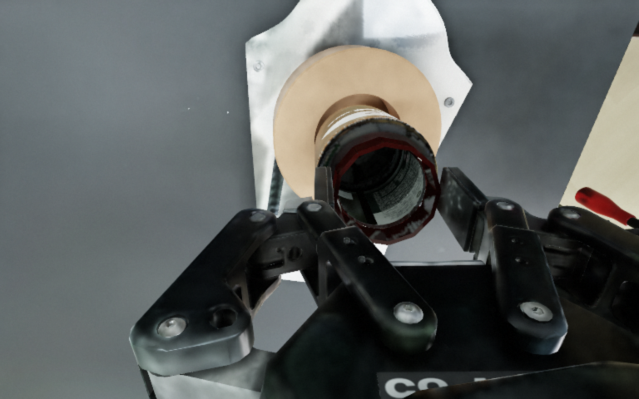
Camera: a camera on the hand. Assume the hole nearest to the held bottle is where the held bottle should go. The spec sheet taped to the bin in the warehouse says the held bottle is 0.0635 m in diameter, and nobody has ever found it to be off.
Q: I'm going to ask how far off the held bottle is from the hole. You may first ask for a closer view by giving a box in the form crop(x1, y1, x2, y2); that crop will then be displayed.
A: crop(250, 30, 460, 240)
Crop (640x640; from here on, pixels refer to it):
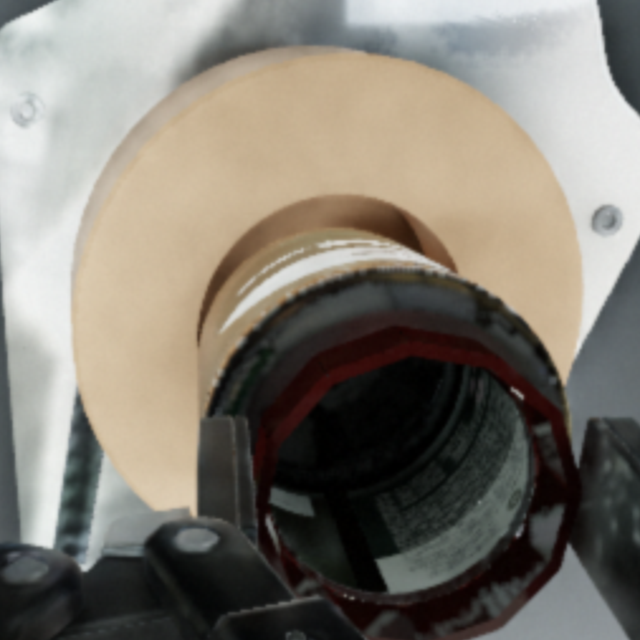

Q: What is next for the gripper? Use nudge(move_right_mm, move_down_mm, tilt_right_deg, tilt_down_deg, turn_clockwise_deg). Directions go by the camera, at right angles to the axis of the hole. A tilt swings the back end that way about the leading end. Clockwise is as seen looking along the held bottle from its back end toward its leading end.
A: nudge(2.5, -4.6, 6, 6, 0)
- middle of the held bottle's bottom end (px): x=327, y=360
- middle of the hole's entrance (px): x=333, y=334
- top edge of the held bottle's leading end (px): x=331, y=232
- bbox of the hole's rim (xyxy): [197, 194, 466, 460]
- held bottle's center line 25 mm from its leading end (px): x=340, y=381
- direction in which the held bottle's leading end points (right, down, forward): [-0.02, -0.32, 0.95]
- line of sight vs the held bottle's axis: 13°
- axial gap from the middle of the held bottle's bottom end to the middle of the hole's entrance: 6.2 mm
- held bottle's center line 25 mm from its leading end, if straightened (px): x=351, y=393
